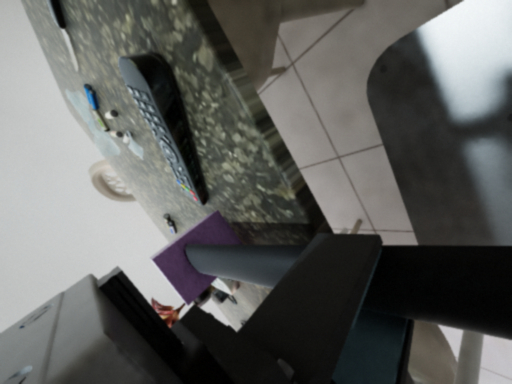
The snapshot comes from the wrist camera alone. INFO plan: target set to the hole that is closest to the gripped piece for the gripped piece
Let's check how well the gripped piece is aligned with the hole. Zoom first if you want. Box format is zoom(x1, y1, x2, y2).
zoom(170, 190, 310, 330)
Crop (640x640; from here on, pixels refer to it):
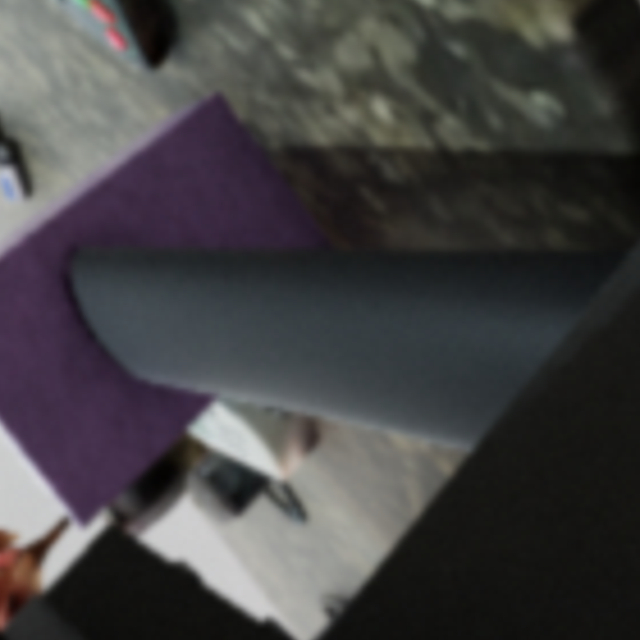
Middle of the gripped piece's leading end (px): (111, 325)
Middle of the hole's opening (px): (107, 322)
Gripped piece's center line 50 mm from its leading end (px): (231, 343)
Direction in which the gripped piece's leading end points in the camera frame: [-0.68, 0.17, 0.72]
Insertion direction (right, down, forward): [-0.47, 0.24, 0.85]
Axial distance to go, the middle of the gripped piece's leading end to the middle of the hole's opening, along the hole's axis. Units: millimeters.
Can't tell exactly when looking along the axis: probably 0 to 16 mm. A side view would help.
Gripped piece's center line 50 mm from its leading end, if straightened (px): (170, 337)
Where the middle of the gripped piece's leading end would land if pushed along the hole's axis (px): (105, 324)
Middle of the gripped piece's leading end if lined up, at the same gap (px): (112, 323)
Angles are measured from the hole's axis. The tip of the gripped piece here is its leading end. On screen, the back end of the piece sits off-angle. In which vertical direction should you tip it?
Up
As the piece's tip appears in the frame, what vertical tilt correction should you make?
Tip tilted down
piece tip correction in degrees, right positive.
15
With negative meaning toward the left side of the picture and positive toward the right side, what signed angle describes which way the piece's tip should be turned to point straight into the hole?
+15°
